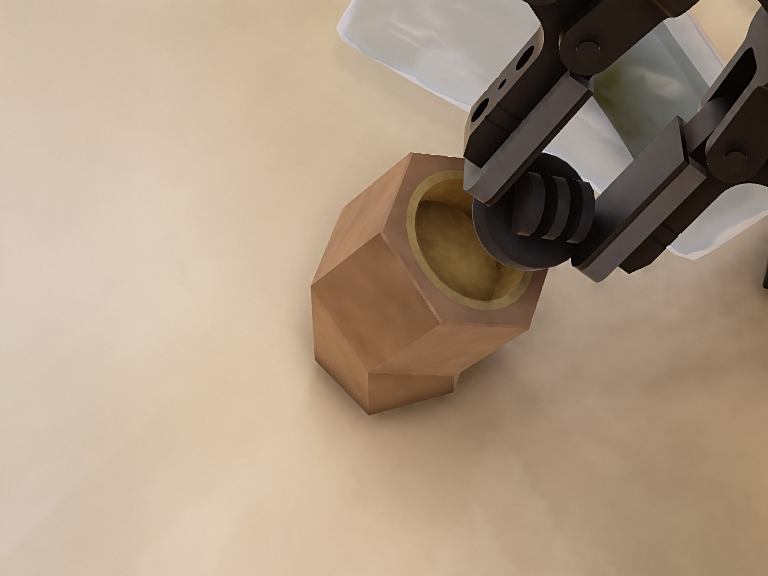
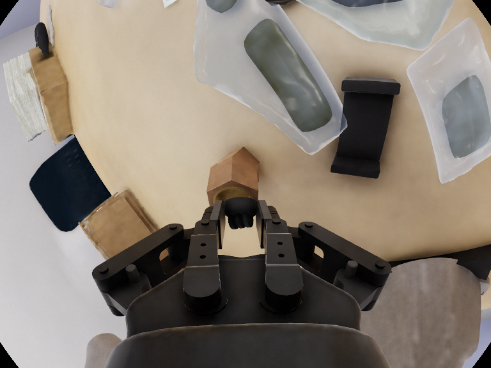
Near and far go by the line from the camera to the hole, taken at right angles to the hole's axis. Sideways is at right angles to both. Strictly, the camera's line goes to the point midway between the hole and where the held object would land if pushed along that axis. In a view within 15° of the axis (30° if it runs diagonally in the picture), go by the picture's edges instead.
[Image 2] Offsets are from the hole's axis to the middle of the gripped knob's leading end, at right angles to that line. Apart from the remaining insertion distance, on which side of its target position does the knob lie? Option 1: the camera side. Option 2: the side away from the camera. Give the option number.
1

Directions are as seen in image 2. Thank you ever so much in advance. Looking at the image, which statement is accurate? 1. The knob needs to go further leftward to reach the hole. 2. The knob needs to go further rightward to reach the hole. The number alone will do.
1

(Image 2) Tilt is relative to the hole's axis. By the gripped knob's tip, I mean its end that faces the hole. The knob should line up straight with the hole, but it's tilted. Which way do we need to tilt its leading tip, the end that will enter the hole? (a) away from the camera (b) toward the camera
a

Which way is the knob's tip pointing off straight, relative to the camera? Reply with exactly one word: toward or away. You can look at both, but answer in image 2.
toward
